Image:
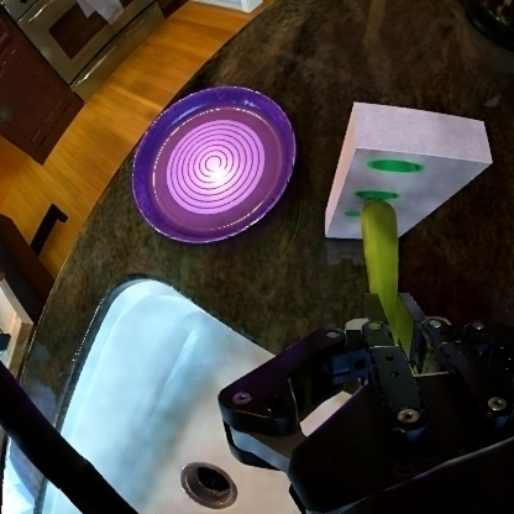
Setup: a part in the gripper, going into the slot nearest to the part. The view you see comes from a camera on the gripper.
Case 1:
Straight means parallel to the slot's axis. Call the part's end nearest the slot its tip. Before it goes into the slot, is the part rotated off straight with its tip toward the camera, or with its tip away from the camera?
It's rotated with its tip away from the camera.
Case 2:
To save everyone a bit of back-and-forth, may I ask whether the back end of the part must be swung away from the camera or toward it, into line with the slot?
Away
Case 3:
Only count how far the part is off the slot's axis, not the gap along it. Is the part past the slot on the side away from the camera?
Yes
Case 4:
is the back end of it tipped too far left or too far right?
right
